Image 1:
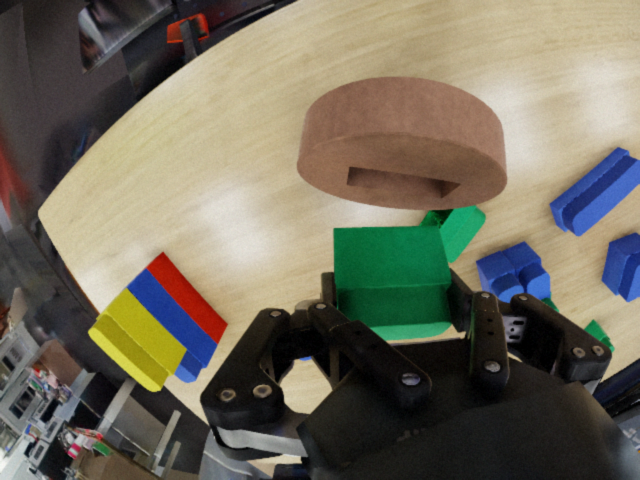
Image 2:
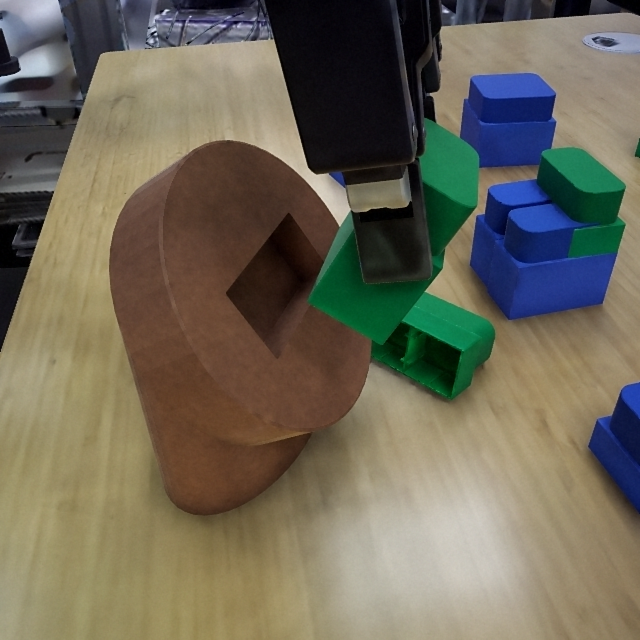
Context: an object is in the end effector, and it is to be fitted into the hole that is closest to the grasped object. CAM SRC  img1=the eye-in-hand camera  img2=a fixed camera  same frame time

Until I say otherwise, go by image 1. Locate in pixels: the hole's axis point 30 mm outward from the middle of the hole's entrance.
(397, 232)
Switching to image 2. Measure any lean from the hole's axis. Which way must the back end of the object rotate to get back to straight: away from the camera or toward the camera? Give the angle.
Away from the camera, 3.2°
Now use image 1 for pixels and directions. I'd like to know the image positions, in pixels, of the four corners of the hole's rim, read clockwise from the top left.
(349, 166), (462, 183), (441, 198), (346, 185)
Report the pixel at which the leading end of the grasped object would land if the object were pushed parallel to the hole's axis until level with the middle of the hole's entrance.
(388, 187)
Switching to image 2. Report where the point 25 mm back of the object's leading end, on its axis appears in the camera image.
(393, 232)
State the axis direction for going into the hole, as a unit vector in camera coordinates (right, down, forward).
[-0.77, 0.29, 0.57]
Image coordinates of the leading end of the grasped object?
(359, 280)
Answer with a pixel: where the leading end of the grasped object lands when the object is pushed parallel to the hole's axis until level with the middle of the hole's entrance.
(292, 307)
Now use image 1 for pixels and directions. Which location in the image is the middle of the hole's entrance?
(401, 183)
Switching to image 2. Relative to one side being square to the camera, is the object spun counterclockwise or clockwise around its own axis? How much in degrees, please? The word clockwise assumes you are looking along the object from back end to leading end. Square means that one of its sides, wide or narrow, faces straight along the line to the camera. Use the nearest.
8.4 deg counterclockwise
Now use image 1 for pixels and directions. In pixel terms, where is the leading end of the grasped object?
(384, 241)
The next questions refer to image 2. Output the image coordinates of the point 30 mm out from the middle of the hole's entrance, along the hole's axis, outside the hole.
(339, 256)
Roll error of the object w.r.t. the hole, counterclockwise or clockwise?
counterclockwise
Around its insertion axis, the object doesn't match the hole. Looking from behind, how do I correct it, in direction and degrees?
Clockwise by 2.1°
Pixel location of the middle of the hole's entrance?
(283, 280)
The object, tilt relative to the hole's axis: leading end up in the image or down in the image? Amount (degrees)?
28.3 deg down
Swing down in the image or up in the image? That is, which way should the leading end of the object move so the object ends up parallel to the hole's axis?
up
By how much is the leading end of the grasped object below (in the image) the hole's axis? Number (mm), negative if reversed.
11.9
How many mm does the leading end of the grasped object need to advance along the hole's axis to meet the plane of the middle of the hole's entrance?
34.9 mm
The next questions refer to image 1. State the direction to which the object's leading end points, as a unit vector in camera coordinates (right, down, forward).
[0.00, -0.83, 0.56]
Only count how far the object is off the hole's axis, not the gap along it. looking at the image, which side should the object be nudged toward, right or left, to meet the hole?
right
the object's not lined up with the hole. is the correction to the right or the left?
to the right
